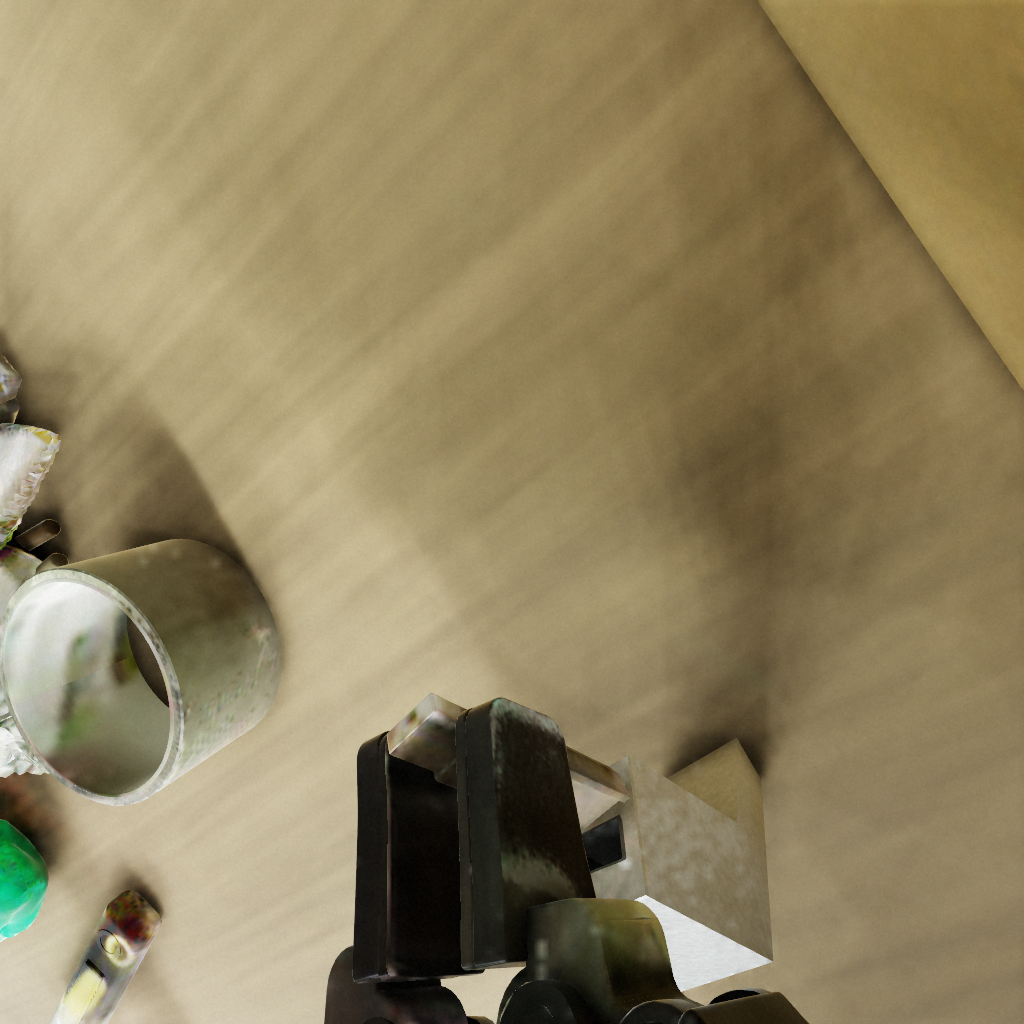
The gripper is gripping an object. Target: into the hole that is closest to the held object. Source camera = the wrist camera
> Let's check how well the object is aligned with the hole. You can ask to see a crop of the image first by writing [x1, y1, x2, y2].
[340, 660, 660, 980]
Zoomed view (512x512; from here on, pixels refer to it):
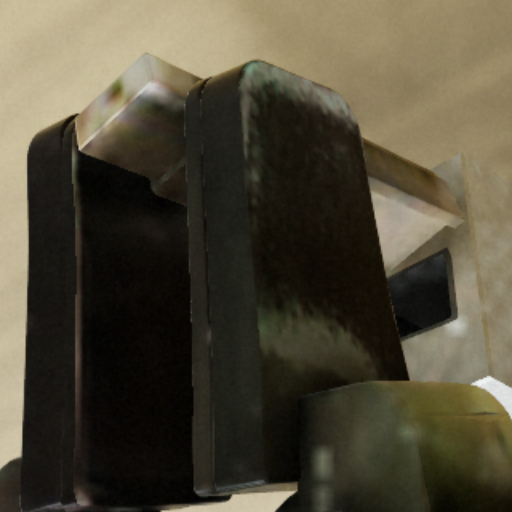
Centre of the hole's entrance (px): (402,306)
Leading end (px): (413,229)
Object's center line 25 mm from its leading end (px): (290,177)
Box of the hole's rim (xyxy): [358, 254, 450, 350]
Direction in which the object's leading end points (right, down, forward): [0.67, 0.50, 0.55]
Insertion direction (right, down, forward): [0.74, 0.57, 0.37]
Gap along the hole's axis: 3.1 mm
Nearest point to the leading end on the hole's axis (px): (386,297)
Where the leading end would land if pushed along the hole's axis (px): (429,238)
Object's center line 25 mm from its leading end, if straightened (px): (276,150)
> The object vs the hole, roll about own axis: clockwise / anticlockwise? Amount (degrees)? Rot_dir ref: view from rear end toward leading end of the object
14.0 deg anticlockwise
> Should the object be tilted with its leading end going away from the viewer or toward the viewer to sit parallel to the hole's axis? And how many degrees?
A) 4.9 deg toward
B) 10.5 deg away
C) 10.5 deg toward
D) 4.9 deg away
C
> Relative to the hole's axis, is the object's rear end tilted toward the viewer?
Yes
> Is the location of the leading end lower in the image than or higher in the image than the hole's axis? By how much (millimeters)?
9.0 mm higher
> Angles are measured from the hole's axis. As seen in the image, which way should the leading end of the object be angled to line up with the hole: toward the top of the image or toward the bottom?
bottom
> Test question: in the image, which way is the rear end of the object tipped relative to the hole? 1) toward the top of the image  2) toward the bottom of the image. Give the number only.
2
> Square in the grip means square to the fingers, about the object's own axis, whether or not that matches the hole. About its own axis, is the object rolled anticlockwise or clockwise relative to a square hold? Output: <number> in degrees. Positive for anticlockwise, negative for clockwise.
15.9
